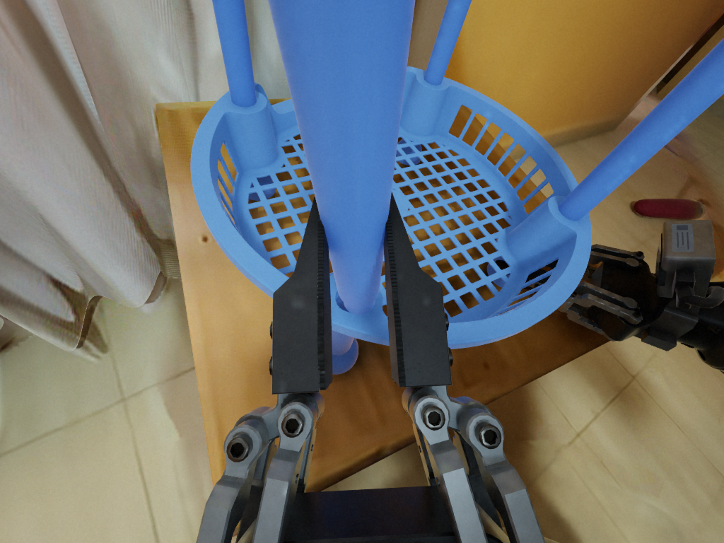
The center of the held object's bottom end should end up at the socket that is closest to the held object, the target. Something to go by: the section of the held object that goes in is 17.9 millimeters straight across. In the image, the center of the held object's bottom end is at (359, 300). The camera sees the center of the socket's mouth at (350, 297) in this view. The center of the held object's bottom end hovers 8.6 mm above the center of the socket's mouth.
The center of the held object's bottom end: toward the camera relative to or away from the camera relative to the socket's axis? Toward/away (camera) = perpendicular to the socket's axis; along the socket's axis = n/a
Toward
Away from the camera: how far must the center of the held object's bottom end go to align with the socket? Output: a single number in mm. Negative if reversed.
+4.4
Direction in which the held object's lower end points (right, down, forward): [0.01, 0.40, 0.92]
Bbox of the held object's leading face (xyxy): [343, 285, 374, 315]
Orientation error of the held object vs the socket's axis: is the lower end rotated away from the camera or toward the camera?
Away
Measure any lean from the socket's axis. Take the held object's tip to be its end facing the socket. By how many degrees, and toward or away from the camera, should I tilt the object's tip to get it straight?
11 degrees, toward the camera.
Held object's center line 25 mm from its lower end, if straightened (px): (367, 277)
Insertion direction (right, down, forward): [-0.16, 0.53, 0.83]
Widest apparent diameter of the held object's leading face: 32 px
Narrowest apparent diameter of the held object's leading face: 30 px
